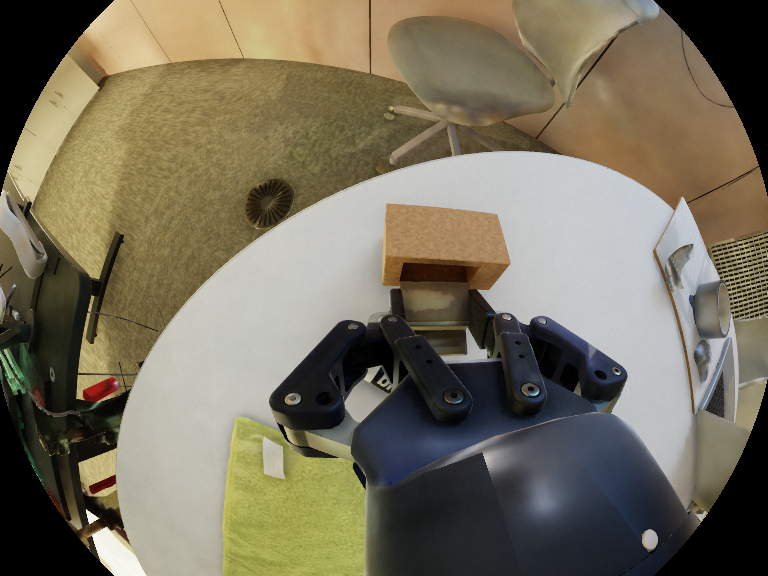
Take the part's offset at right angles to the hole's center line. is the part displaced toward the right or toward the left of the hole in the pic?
toward the left
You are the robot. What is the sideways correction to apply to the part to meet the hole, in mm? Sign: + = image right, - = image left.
+4.3 mm
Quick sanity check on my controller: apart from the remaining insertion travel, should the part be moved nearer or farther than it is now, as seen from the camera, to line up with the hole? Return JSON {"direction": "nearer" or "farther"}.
{"direction": "nearer"}
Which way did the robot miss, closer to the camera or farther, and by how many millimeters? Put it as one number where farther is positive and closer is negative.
+9.4 mm
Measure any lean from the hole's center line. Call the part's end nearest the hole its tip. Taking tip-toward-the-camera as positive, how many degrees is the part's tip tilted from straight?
5 degrees
